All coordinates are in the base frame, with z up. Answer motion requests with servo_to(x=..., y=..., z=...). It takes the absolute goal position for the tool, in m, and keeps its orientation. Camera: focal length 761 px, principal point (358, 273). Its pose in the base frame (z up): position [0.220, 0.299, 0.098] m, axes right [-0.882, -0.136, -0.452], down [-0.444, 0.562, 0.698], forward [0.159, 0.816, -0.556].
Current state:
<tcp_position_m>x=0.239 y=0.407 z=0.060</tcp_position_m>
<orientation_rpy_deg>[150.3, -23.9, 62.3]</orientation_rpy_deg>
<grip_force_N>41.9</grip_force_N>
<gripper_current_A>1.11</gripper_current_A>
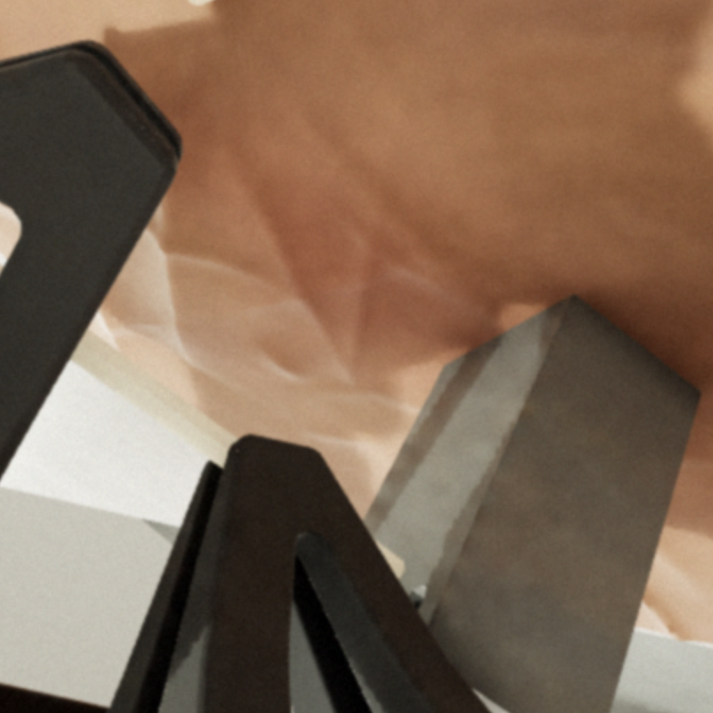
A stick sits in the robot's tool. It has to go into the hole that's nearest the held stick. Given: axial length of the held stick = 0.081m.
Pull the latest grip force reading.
41.9 N
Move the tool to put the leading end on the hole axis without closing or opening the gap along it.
servo_to(x=0.239, y=0.408, z=0.062)
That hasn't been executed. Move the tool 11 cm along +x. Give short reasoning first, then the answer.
Now at x=0.239 y=0.407 z=0.060
Move by x=0.110 y=0.000 z=0.000
x: 0.239 + 0.110 = 0.349
y: 0.407 + 0.000 = 0.407
z: 0.060 + 0.000 = 0.060
Answer: servo_to(x=0.349, y=0.407, z=0.060)
